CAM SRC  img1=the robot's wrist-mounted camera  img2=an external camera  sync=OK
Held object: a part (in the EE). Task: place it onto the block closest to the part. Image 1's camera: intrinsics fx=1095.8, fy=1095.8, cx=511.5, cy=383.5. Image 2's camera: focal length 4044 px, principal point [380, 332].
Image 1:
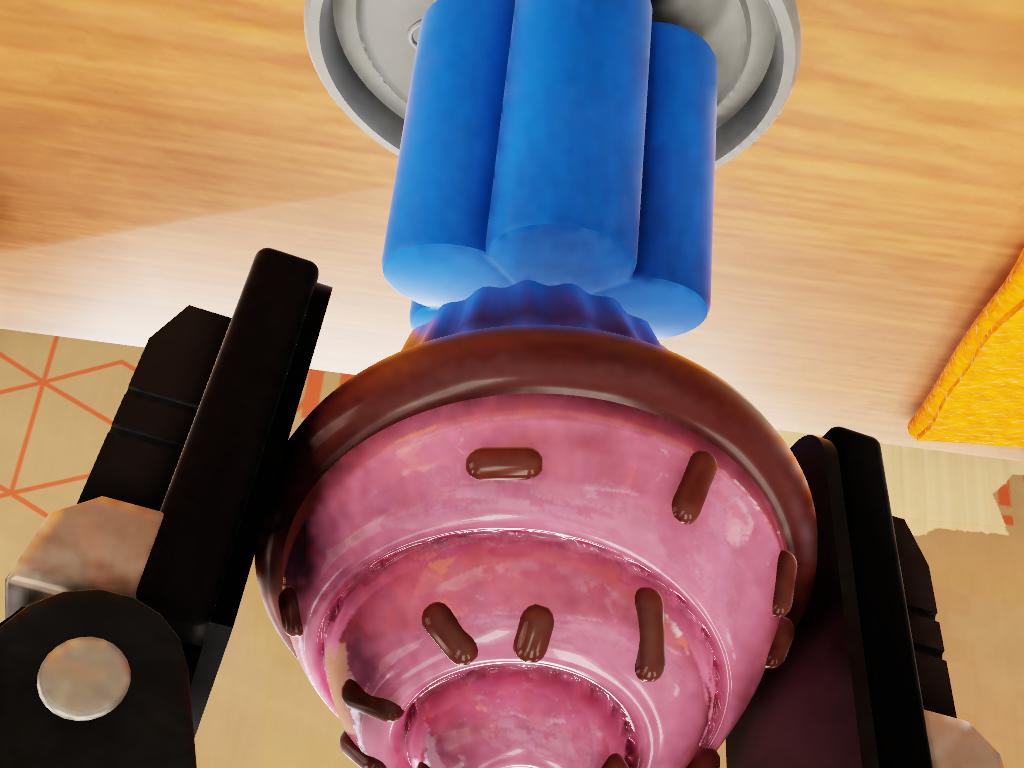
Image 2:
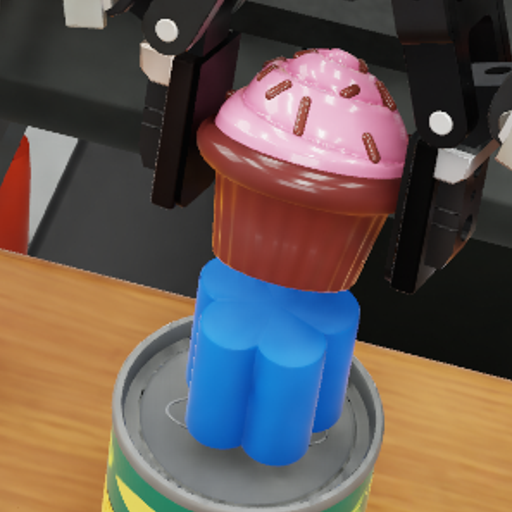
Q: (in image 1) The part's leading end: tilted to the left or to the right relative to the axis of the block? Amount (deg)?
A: Left, 4°
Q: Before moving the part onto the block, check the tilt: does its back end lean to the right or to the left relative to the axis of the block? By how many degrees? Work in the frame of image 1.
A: Right, 4°
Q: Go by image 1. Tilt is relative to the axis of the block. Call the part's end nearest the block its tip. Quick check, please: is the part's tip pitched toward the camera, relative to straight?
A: No
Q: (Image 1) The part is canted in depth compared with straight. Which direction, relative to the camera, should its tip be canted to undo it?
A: Toward the camera
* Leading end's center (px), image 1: [533, 403]
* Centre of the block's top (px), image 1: [539, 310]
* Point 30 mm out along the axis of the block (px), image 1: [514, 561]
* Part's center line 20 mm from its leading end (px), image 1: [534, 525]
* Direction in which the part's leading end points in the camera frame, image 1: [0.01, -0.58, 0.82]
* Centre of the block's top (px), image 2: [275, 302]
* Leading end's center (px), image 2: [282, 268]
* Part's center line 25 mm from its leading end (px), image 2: [309, 163]
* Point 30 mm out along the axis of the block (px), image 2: [290, 212]
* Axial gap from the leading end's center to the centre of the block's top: 11.8 mm
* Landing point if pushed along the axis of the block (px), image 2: [276, 303]
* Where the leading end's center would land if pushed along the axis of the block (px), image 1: [542, 310]
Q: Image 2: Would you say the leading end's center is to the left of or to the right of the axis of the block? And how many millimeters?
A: Right, 0.3 mm
